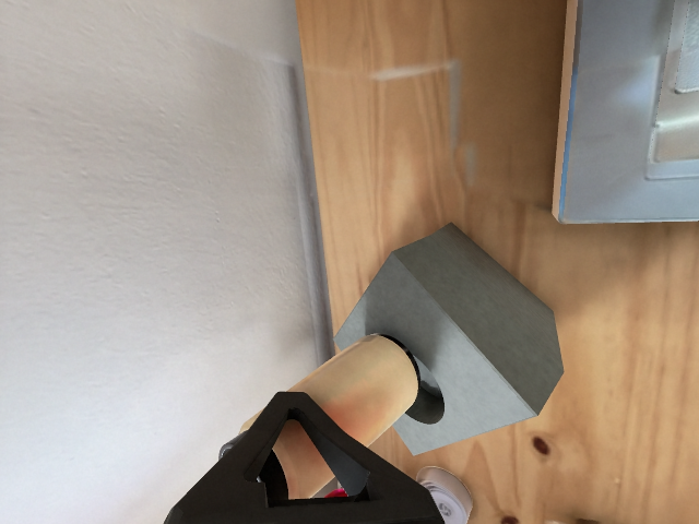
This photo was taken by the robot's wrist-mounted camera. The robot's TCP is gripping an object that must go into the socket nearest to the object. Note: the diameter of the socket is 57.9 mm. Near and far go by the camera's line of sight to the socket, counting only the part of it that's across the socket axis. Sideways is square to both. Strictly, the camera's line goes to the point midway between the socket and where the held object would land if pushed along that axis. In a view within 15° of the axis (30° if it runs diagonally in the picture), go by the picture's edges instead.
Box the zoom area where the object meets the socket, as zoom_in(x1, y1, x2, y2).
zoom_in(220, 214, 530, 524)
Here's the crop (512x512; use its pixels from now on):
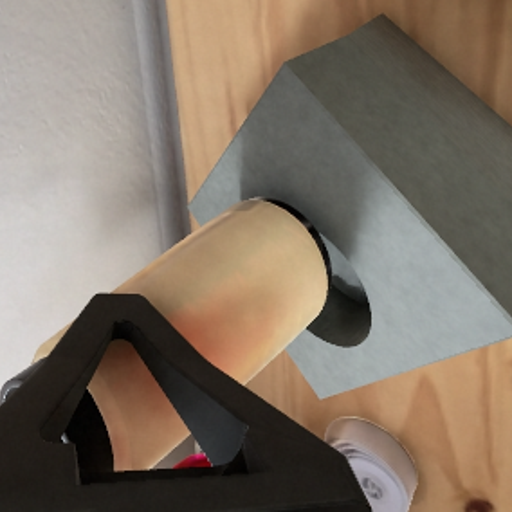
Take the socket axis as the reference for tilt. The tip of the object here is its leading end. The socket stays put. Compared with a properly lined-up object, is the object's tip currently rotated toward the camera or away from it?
The tip is rotated 16° away from the camera.
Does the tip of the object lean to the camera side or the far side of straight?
It leans to the far side, by 16°.
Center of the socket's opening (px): [311, 283]
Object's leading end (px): [274, 257]
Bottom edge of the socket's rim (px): [358, 345]
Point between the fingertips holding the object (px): [110, 365]
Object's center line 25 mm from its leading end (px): [241, 284]
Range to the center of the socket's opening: 23.3 cm
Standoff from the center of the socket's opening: 9.2 mm
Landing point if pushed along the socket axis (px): [288, 246]
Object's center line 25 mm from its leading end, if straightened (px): [232, 289]
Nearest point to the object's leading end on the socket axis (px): [297, 295]
